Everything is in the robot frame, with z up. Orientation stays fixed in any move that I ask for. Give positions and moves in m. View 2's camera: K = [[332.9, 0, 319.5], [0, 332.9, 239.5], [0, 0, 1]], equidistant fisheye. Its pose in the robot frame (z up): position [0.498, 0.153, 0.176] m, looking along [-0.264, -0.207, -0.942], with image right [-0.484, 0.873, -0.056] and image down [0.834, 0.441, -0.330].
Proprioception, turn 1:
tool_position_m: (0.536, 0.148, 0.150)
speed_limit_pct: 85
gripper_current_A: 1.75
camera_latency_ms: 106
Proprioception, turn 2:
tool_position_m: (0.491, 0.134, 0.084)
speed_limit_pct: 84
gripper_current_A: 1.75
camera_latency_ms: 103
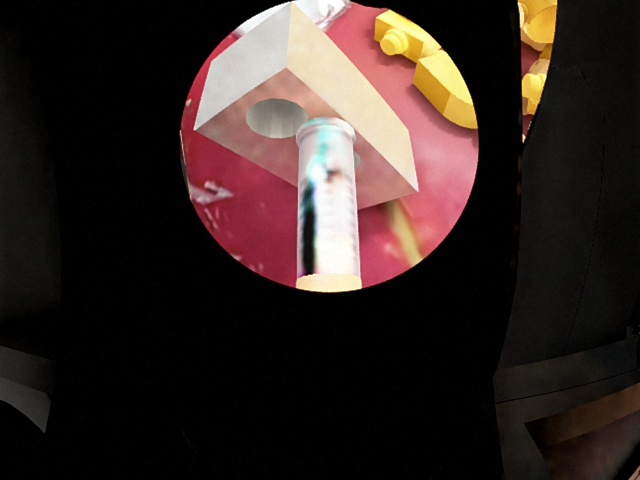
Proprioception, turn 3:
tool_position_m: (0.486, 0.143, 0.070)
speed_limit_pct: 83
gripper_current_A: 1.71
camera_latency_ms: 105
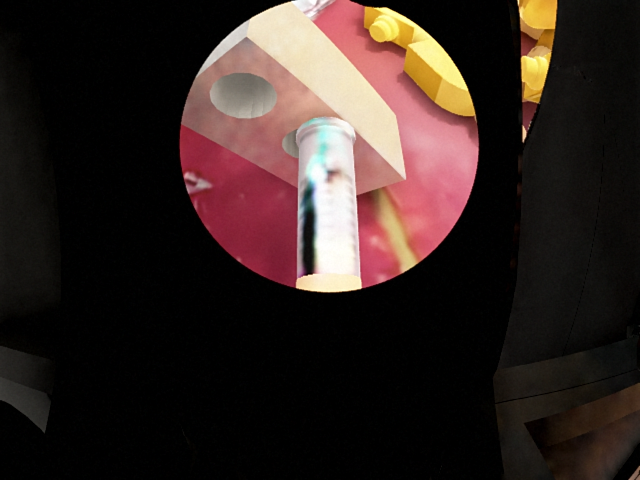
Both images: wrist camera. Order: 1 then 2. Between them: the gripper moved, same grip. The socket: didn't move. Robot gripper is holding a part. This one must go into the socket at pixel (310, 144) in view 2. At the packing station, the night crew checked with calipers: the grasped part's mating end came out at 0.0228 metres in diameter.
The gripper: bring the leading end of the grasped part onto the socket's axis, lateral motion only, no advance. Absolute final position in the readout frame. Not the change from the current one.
(0.489, 0.137, 0.060)
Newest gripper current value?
1.71 A
